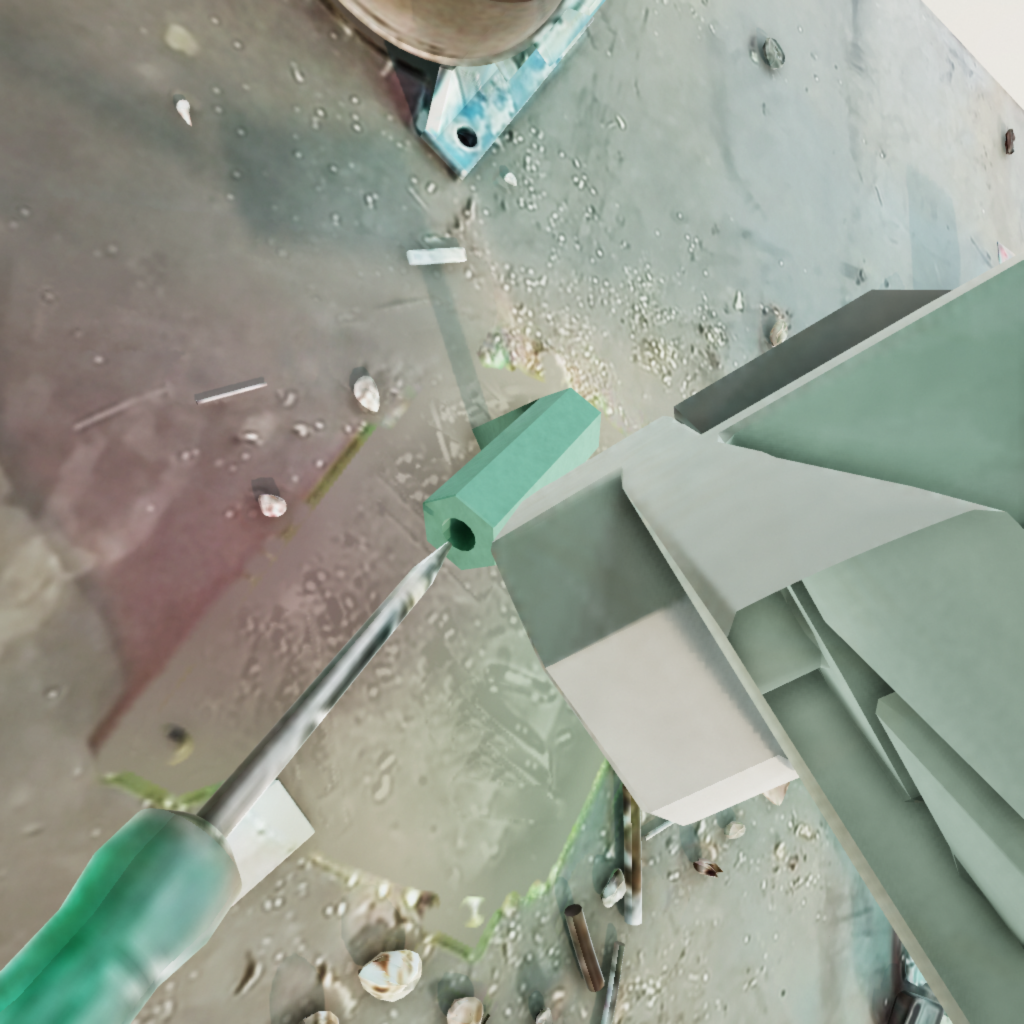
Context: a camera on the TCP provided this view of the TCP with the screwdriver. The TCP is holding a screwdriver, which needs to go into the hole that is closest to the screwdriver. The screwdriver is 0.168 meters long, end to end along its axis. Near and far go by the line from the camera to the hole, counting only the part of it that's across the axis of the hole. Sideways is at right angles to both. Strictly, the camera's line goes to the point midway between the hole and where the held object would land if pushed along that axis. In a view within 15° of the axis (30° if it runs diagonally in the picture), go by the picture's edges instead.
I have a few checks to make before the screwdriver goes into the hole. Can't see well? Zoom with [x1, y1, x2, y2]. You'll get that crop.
[360, 500, 520, 660]
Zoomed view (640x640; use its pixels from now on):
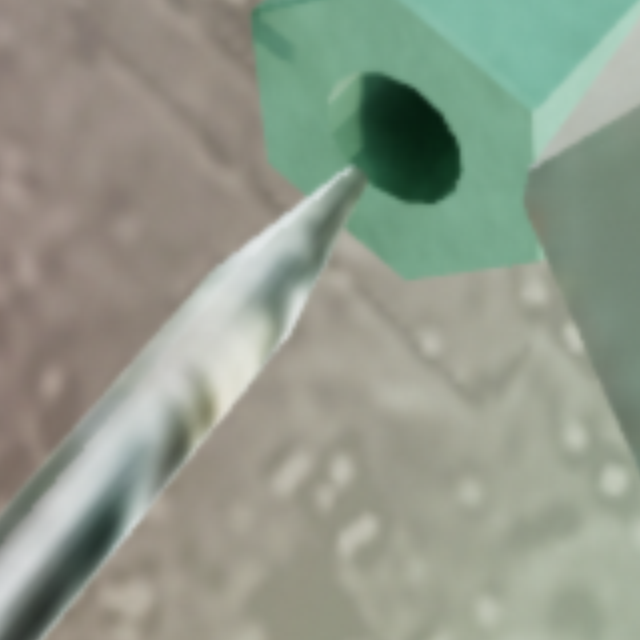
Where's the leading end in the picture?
[355, 178]
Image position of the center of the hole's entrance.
[393, 138]
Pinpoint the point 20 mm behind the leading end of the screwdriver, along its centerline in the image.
[199, 364]
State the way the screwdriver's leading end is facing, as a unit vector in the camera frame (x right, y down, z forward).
[0.33, -0.45, 0.83]
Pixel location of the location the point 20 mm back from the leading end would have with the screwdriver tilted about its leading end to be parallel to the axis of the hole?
[147, 389]
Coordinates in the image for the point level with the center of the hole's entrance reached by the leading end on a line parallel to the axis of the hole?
[392, 141]
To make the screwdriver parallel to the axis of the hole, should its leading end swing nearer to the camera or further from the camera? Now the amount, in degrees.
13° nearer
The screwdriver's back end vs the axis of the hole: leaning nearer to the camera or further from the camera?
nearer
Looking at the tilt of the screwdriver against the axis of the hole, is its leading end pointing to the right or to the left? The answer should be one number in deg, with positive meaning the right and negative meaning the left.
-3
